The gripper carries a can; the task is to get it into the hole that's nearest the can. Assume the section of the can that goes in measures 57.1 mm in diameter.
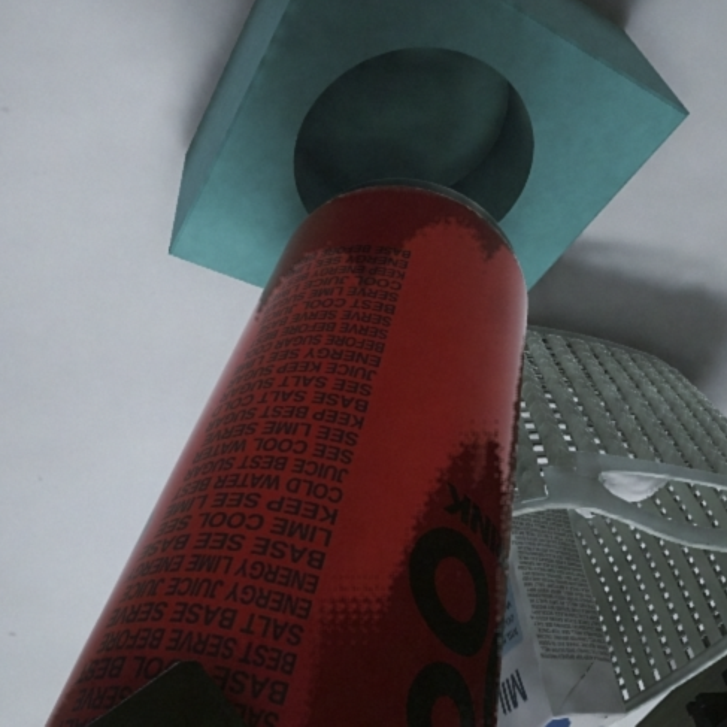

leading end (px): x=407, y=275
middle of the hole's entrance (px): x=414, y=166
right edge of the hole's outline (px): x=533, y=139
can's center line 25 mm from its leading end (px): x=388, y=344
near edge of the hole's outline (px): x=392, y=50
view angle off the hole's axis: 32°
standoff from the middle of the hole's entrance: 20.3 mm
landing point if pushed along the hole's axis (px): x=397, y=224
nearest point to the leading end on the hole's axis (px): x=425, y=215

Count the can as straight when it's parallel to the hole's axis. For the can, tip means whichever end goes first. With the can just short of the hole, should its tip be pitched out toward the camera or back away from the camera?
Out toward the camera

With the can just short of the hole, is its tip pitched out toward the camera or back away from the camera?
Back away from the camera

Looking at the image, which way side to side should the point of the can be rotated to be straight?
Left

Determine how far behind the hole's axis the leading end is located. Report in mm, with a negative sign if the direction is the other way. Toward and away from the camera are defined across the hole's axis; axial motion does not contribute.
15.9

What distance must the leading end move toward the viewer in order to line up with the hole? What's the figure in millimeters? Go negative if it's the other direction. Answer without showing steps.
15.9
